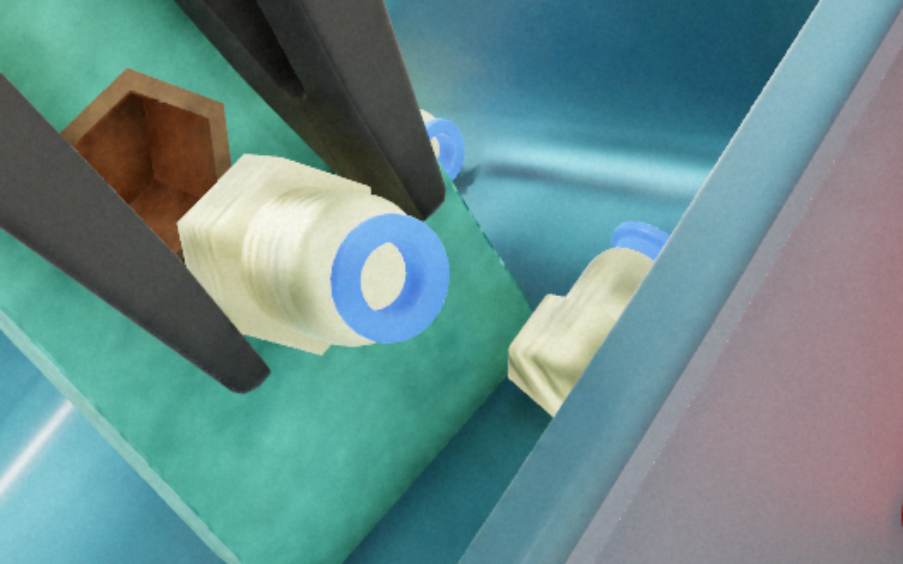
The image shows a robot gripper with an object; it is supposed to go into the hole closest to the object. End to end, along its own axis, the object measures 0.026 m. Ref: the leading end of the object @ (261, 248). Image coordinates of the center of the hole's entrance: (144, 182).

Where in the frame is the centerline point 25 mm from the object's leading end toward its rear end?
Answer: (390, 278)
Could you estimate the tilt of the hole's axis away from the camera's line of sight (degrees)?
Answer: 30 deg
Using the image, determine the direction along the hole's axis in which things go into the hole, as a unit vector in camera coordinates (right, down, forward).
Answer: [-0.53, -0.25, 0.81]
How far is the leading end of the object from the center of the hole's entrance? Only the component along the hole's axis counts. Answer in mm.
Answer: 19.6 mm
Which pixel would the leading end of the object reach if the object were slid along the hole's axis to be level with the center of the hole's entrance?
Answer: (164, 205)
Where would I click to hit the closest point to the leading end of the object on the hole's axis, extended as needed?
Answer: (239, 224)
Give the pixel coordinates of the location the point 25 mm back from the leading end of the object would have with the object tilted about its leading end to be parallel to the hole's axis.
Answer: (422, 320)
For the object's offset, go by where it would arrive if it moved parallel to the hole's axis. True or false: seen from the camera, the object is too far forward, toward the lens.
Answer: False
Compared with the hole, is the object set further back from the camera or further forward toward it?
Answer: Further back
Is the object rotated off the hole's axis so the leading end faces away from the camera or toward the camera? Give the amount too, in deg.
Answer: Away, 11 deg
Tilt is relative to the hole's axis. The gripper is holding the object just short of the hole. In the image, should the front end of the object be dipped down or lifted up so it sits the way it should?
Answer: up
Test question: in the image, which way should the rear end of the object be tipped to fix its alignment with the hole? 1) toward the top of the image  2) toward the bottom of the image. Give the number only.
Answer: 2
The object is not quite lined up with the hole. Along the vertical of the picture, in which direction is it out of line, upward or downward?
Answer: Downward
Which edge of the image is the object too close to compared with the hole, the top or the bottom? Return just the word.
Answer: bottom
